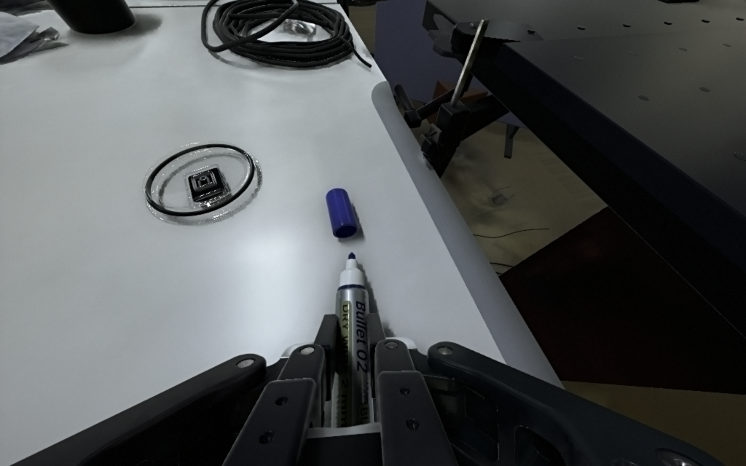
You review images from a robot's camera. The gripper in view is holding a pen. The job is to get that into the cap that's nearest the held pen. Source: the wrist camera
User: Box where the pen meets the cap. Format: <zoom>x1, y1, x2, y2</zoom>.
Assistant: <zoom>290, 180, 420, 310</zoom>
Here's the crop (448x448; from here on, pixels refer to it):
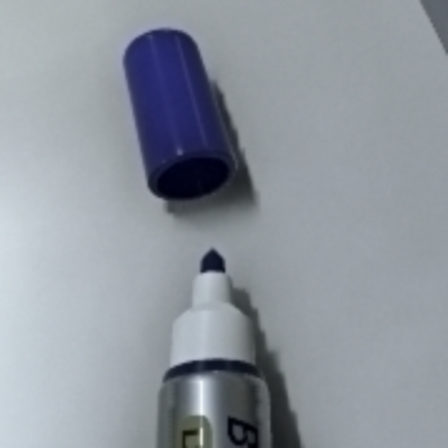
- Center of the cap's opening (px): (193, 178)
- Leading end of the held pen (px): (212, 246)
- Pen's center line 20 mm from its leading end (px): (213, 346)
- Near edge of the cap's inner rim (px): (188, 158)
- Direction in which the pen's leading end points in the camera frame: [-0.06, -0.85, 0.53]
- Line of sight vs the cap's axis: 59°
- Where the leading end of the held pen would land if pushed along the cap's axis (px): (191, 168)
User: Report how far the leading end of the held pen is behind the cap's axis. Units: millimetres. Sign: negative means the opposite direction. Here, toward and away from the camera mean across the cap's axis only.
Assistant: -4
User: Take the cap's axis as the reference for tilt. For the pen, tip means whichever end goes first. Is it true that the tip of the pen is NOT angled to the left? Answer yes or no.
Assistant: yes
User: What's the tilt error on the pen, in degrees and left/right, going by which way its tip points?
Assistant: 13° right
